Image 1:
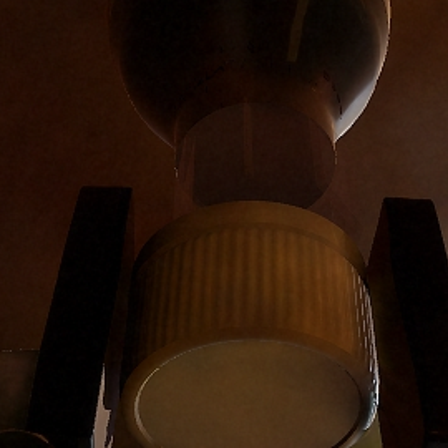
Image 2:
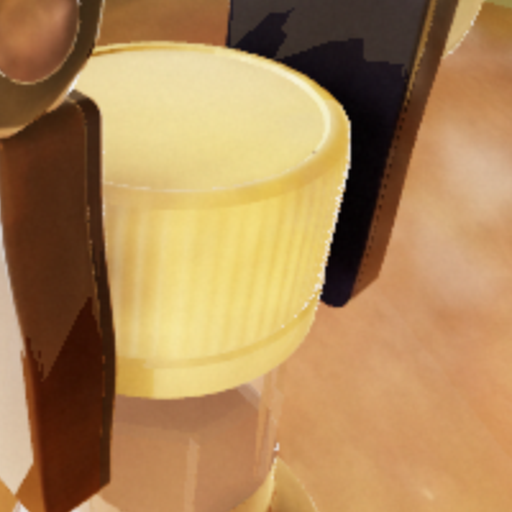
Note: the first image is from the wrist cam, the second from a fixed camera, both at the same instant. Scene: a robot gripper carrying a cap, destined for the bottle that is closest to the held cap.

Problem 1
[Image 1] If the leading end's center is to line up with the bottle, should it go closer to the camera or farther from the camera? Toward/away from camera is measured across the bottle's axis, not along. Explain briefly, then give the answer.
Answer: Image 1: leading end at [249, 285], bottle at [265, 243]
Image 2: leading end at [158, 280], bottle at [163, 338]
Let g be the gap along the axis, d the offset away from image 1's camera, and s the offset to the right in image 1
s ≈ -2.6 mm
In image 1 it looks 5.5 mm out along the axis: 0.73 g + 0.69 d + 0.01 s = 5.5
In image 2 it looks -0.7 mm across the axis (right is positive): -0.78 d - 0.63 s = -0.7
Solving: g = 4.7 mm, d = 3.0 mm
=> Closer
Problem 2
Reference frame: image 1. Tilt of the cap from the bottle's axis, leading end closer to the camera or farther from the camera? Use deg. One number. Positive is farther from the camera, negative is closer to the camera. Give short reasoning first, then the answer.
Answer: If it were straight, the cap would be seen about 49° from end-on
It's seen about 50° from end-on
Its tail end leans 50 - 49 = 1° farther from the camera, so its leading end points closer to the camera
=> -1
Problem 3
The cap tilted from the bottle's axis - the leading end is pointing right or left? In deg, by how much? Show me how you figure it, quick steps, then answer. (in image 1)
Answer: Leading end at [249, 285]
20 mm back along its center line: [250, 414]
If it were straight, that would be at [254, 412]
The difference has a component of 3.8 px left
At about 8.18 px/mm, that's 3.8 / 8.18 = 0.5 mm
Its tail end leans asin(0.5 / 20) = 1° that way, so its leading end points right
=> Right, 1 degree
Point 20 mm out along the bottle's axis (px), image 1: [272, 362]
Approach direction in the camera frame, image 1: [-0.04, -0.57, 0.82]
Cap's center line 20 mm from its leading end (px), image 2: [163, 104]
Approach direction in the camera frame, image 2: [-0.02, 0.76, 0.65]
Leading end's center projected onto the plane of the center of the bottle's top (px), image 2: [158, 312]
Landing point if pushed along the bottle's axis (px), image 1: [248, 259]
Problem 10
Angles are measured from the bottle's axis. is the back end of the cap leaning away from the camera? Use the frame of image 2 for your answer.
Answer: yes
